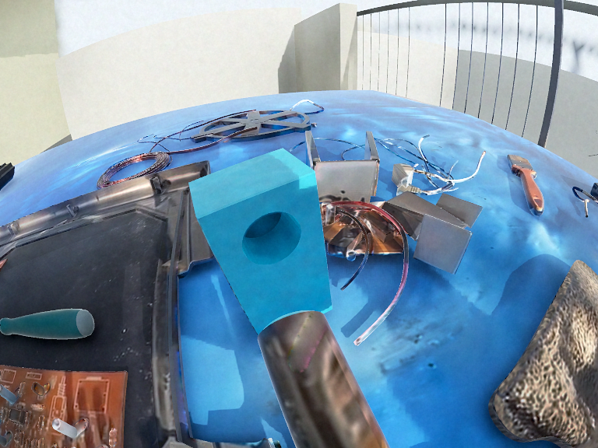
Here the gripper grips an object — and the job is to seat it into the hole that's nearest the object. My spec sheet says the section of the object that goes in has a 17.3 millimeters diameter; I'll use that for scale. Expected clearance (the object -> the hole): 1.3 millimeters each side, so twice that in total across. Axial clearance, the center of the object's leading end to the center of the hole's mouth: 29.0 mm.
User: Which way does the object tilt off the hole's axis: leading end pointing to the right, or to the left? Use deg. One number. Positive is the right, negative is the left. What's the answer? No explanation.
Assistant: +8
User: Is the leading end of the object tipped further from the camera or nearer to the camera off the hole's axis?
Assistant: Nearer
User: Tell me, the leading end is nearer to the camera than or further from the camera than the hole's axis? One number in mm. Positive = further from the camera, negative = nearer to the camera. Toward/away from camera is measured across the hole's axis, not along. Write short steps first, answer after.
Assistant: Leading end at [289, 324], hole at [272, 239]
Gap along the axis ≈ 29.0 mm
Pushed straight in, it lands at [252, 254]
Its miss has a component of 2.8 px further from the camera
Scale that way ≈ 2.39 px/mm
Offset = 2.8 / 2.39 = 1.2 mm
Final answer: +1.2
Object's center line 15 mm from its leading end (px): [312, 380]
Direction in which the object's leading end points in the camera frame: [-0.35, -0.67, 0.65]
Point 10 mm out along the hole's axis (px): [285, 258]
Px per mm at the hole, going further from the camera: 2.4
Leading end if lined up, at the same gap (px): [316, 305]
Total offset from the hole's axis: 7.9 mm
